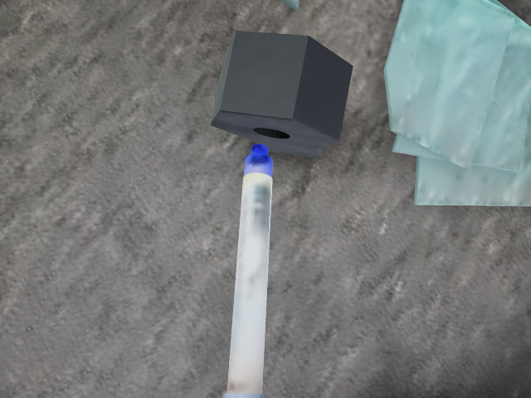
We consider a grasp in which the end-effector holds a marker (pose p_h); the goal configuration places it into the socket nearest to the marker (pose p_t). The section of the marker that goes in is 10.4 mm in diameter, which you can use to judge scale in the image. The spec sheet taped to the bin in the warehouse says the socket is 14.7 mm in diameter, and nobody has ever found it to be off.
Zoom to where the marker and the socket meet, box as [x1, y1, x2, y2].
[200, 110, 340, 250]
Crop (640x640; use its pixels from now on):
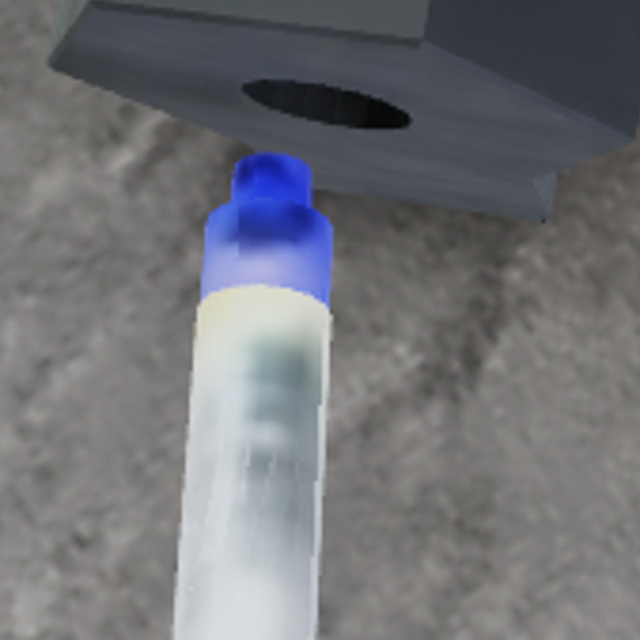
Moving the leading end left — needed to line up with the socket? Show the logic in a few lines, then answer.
Leading end at (272, 172), socket at (327, 105)
Gap along the axis ≈ 6.9 mm
Pushed straight in, it lands at (288, 93)
Its miss has a component of 40.3 px left
Scale that way ≈ 11.78 px/mm
Offset = 40.3 / 11.78 = 3.4 mm
So: No
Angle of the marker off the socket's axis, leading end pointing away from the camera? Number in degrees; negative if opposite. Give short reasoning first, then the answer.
If it were straight, the marker would be seen about 80° from end-on
It's seen about 61° from end-on
Its tail end leans 80 - 61 = 19° closer to the camera, so its leading end points farther from the camera
So: 19
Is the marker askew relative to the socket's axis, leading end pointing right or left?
Left
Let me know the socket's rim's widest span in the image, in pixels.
173
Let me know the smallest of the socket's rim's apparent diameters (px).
37
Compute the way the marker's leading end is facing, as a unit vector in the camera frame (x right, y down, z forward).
[0.05, -0.92, 0.38]
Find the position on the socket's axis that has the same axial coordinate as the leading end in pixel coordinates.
(311, 183)
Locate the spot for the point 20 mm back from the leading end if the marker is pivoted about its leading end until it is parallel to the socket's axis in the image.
(226, 404)
